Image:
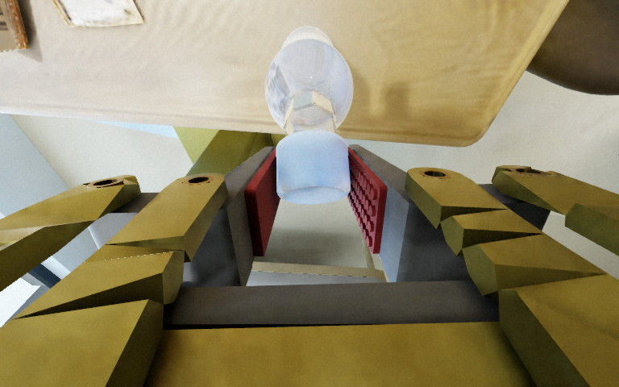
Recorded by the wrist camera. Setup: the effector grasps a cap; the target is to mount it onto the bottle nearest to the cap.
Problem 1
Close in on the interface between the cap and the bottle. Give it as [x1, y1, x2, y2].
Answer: [250, 90, 390, 230]
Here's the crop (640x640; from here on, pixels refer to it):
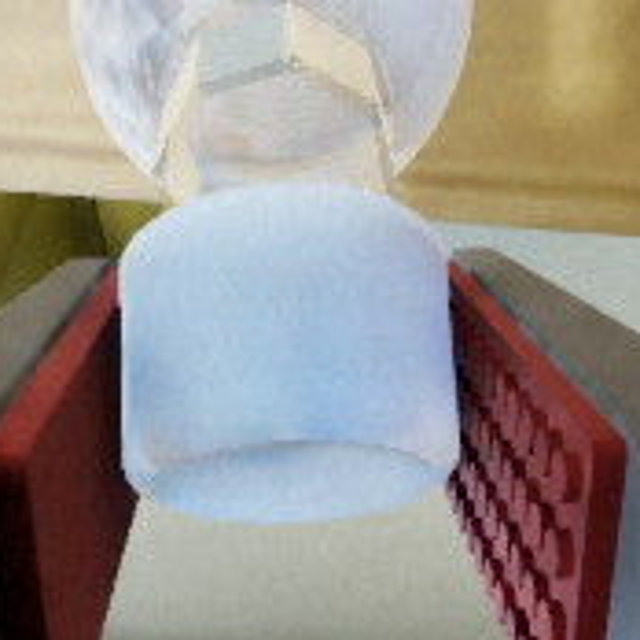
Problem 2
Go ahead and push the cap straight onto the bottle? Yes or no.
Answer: No. Swing the cap's tail end 33 deg to the near side, pivoting on its leading end. Shift the cap 3 mm to the near side. Then guide it straight on.
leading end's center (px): (282, 267)
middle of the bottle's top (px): (277, 186)
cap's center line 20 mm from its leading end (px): (291, 460)
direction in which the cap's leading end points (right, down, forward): [-0.04, -0.96, 0.29]
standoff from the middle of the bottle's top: 11 mm
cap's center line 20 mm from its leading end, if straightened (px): (285, 383)
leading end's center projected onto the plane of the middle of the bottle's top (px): (280, 216)
